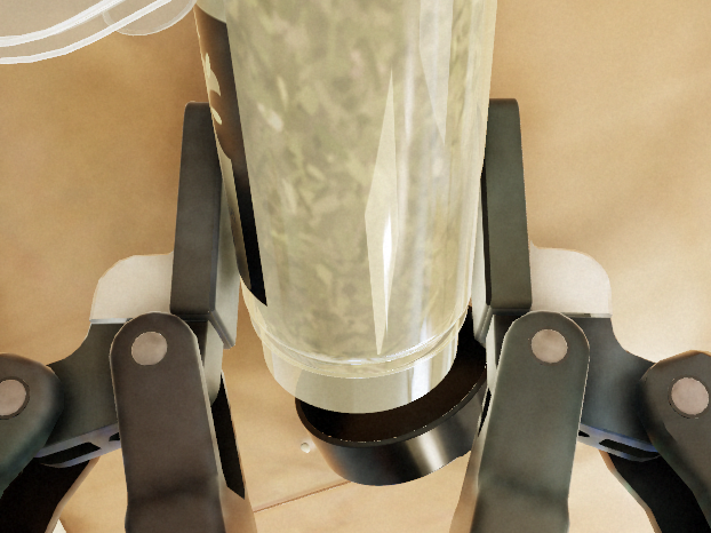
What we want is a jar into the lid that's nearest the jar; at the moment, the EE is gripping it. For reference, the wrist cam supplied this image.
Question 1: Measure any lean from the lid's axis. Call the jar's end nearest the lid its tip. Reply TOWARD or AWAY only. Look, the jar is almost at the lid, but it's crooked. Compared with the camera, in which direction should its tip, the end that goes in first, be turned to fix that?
TOWARD
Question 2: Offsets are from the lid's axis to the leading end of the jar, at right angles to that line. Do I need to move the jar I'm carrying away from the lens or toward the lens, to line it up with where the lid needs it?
I need to move it away from the lens.
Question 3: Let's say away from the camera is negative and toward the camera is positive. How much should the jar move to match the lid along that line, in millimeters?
-5.7 mm
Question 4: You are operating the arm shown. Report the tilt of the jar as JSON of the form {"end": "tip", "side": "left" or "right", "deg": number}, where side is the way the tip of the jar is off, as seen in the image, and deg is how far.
{"end": "tip", "side": "left", "deg": 16}
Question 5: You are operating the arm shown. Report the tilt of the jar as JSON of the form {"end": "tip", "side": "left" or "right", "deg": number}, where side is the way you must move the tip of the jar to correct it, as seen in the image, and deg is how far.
{"end": "tip", "side": "right", "deg": 16}
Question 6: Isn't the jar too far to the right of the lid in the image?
No
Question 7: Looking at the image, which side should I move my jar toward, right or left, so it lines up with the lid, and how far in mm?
Right, 3.5 mm
